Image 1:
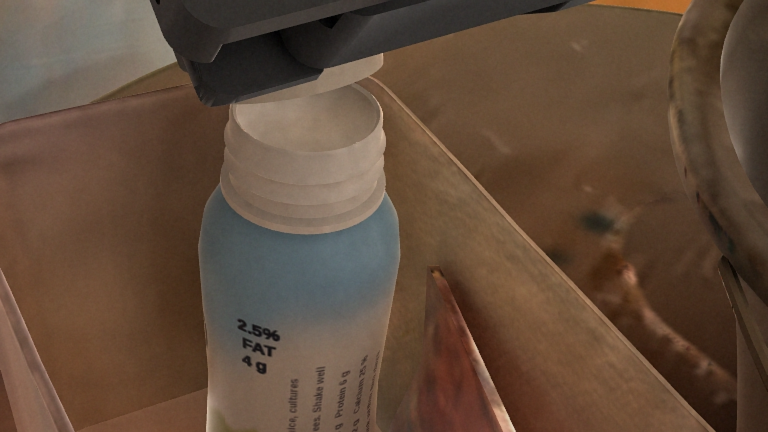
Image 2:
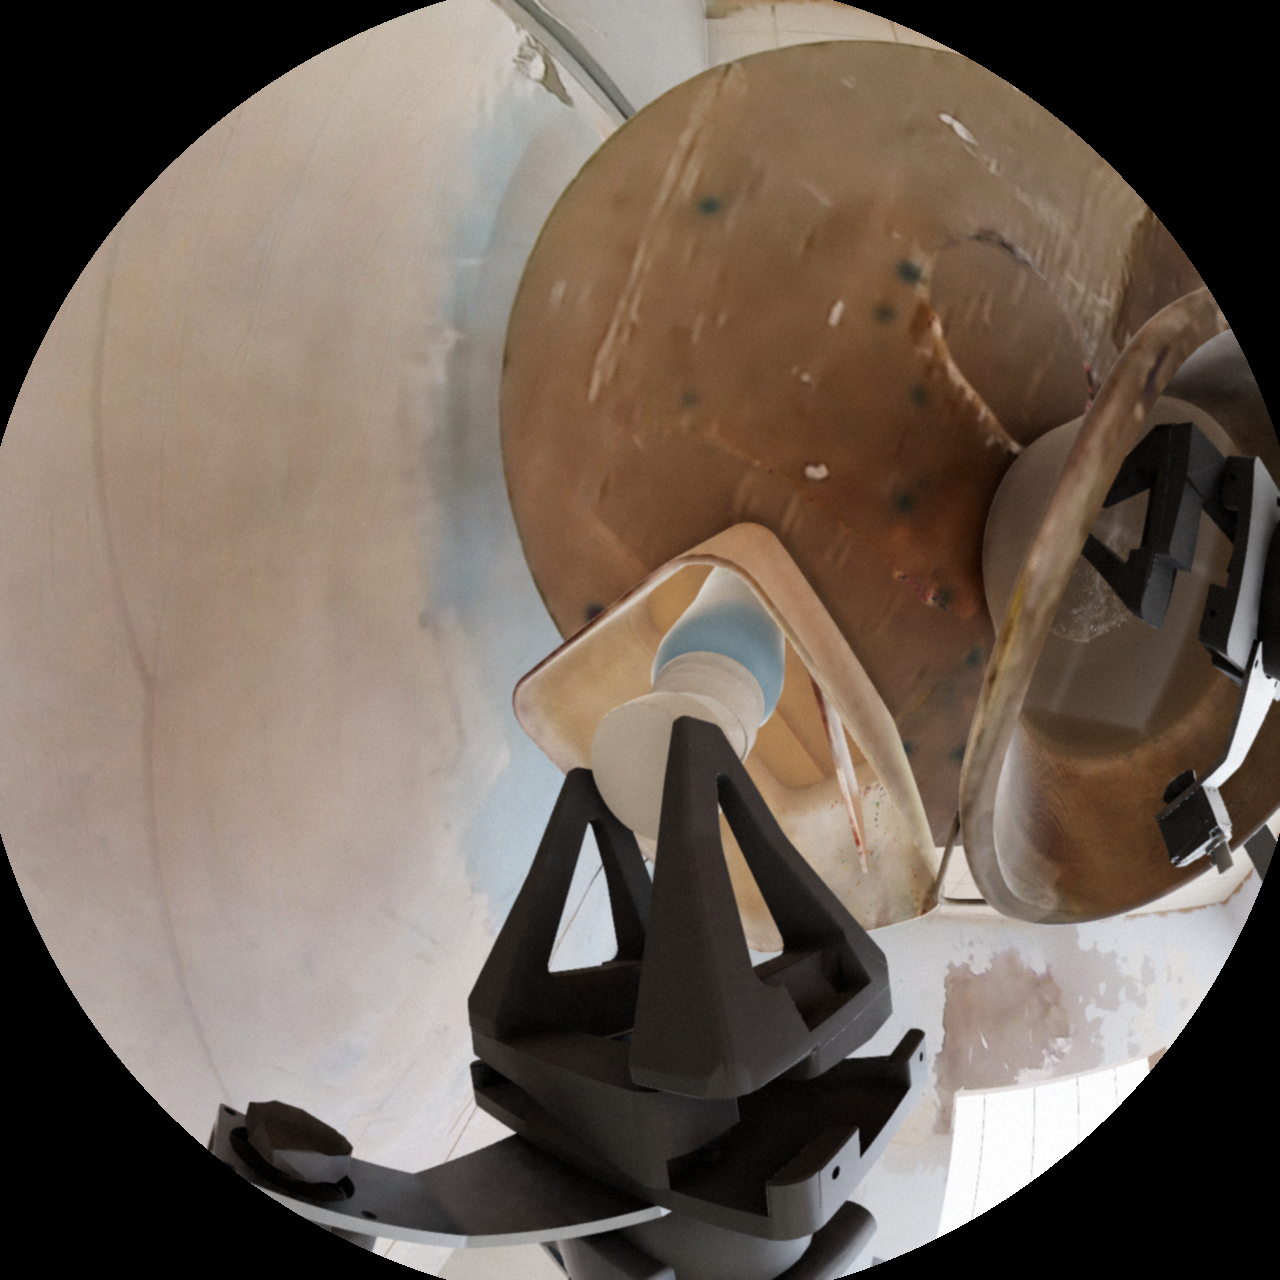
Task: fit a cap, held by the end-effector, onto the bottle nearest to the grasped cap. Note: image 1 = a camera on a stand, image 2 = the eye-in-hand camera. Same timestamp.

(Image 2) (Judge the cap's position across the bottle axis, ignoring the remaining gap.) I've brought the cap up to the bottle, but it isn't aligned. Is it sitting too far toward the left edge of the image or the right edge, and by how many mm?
The left edge, 3 mm
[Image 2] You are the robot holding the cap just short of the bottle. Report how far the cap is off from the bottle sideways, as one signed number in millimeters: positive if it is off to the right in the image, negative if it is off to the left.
-3 mm
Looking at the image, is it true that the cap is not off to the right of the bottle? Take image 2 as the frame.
Yes
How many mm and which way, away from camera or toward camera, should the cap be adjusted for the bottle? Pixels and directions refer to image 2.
2 mm toward the camera.
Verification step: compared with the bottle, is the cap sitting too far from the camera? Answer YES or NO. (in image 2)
YES
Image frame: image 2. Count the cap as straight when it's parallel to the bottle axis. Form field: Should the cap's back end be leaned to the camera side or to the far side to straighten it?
The back end should be leaned 10° to the far side.
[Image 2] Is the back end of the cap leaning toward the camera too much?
Yes
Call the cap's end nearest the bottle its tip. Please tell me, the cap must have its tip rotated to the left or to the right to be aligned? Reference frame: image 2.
To the left.
